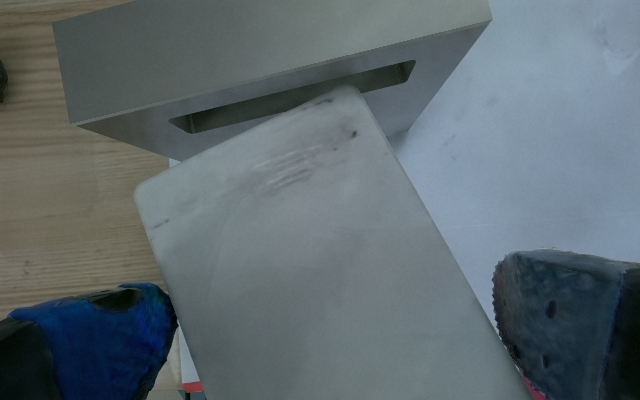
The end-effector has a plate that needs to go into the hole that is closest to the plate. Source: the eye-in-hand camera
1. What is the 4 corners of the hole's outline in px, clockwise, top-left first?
(164, 120), (418, 58), (406, 82), (190, 134)
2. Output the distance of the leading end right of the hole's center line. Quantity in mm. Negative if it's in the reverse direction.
-14.0
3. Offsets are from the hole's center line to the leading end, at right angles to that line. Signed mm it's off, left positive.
14.0 mm
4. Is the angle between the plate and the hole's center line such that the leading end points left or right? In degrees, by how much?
13 degrees left
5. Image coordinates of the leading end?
(247, 138)
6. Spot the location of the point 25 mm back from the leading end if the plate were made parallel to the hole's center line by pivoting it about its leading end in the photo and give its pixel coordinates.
(267, 231)
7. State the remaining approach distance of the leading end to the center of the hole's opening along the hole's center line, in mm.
7.9 mm
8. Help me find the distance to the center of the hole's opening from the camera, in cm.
9.7 cm
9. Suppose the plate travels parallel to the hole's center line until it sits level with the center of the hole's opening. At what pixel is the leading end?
(241, 110)
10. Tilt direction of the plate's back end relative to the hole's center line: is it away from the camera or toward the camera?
toward
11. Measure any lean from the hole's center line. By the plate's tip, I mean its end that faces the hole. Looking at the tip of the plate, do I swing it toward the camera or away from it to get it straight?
Toward
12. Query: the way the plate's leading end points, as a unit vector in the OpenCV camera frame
[-0.43, -0.87, 0.22]
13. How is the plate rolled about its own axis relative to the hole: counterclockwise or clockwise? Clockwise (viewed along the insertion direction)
clockwise
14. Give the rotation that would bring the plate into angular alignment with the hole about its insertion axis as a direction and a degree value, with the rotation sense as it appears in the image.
anticlockwise 3 deg
